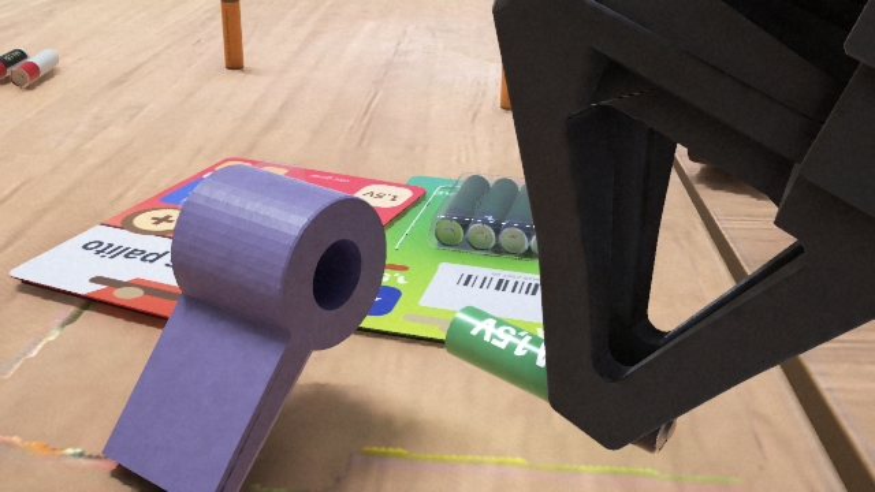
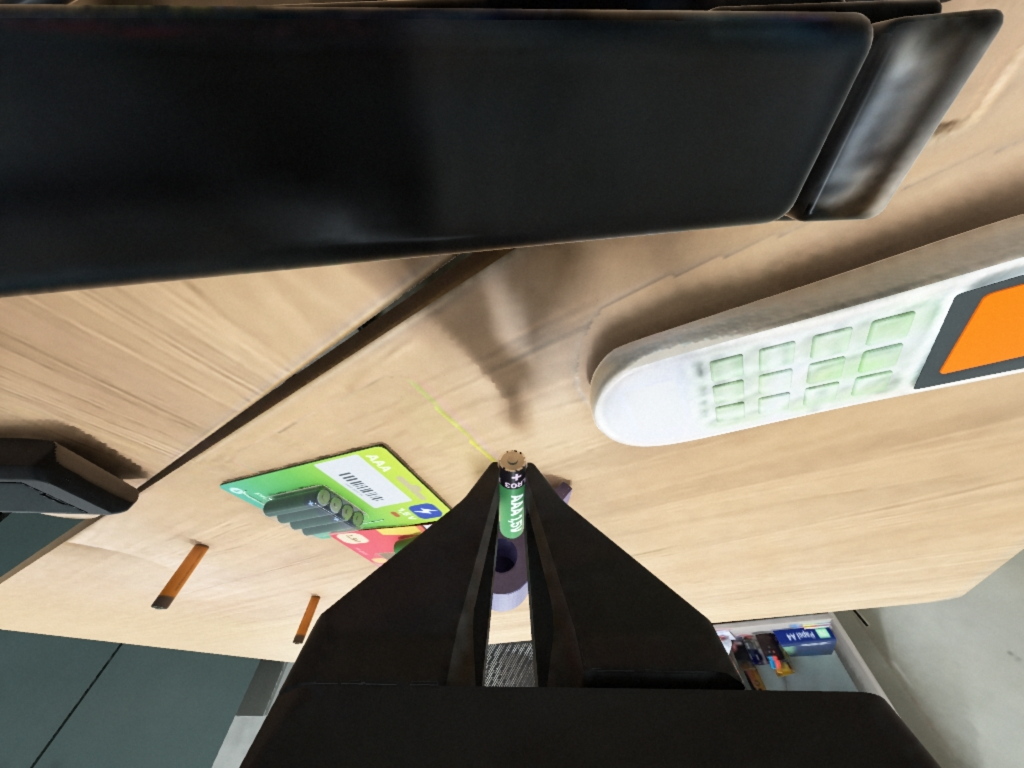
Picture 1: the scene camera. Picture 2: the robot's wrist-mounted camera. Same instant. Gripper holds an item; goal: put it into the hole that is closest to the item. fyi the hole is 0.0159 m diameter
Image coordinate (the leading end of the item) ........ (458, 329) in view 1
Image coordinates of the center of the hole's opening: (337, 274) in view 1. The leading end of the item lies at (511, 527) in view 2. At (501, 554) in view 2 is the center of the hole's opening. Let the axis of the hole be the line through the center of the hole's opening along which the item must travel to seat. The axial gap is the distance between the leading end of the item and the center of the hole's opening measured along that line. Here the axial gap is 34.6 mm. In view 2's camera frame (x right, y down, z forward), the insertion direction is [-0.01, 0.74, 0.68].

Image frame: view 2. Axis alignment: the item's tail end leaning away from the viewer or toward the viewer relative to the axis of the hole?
Away

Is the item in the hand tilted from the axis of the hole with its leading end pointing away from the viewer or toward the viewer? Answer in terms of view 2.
Toward

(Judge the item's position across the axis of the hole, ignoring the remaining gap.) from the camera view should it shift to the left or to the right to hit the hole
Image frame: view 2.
to the left

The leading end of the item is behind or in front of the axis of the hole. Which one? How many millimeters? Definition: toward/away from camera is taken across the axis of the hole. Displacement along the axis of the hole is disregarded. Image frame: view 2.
In front, 0.5 mm
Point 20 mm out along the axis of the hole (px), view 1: (412, 301)
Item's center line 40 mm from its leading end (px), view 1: (649, 419)
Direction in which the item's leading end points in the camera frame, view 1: [-0.81, -0.35, 0.47]
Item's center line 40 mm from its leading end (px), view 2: (512, 466)
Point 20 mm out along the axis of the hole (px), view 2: (501, 539)
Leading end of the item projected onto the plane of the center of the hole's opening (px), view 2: (510, 555)
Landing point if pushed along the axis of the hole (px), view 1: (323, 280)
